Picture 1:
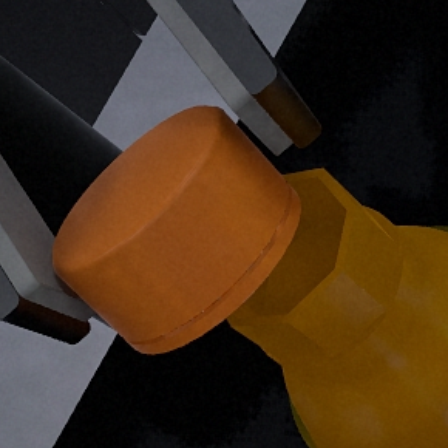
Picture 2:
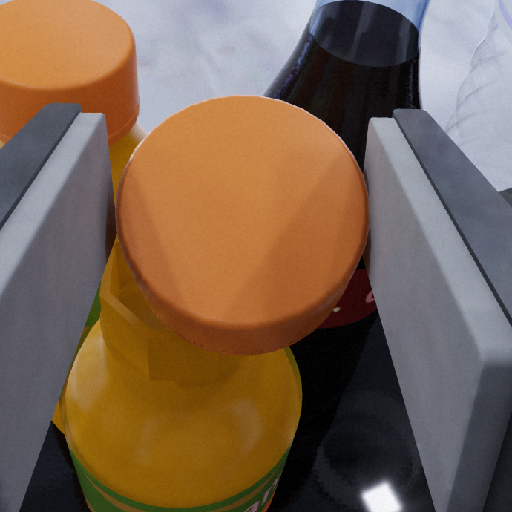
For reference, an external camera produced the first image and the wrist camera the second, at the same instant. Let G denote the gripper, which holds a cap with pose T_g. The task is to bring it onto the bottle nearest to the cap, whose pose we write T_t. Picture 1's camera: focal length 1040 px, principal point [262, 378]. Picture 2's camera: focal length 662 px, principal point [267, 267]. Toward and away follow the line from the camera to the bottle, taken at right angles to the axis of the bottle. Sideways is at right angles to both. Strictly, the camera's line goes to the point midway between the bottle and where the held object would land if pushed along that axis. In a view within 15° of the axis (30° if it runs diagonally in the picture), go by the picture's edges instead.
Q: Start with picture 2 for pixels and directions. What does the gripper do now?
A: Tilt the cap's tail end 3° to the right and 21° further from the camera, pivoting on its leading end. Move the cap 8.4 mm to the left. Then push it straight on.
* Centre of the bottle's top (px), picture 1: [277, 247]
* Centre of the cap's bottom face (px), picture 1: [214, 270]
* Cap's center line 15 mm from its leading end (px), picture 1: [144, 197]
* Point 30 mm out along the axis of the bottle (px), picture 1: [142, 138]
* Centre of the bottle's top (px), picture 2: [185, 268]
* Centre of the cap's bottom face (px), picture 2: [242, 248]
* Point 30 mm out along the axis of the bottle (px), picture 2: [189, 116]
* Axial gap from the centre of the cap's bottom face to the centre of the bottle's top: 5.5 mm
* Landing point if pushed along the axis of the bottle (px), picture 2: [240, 270]
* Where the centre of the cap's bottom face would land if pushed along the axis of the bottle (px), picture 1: [236, 286]
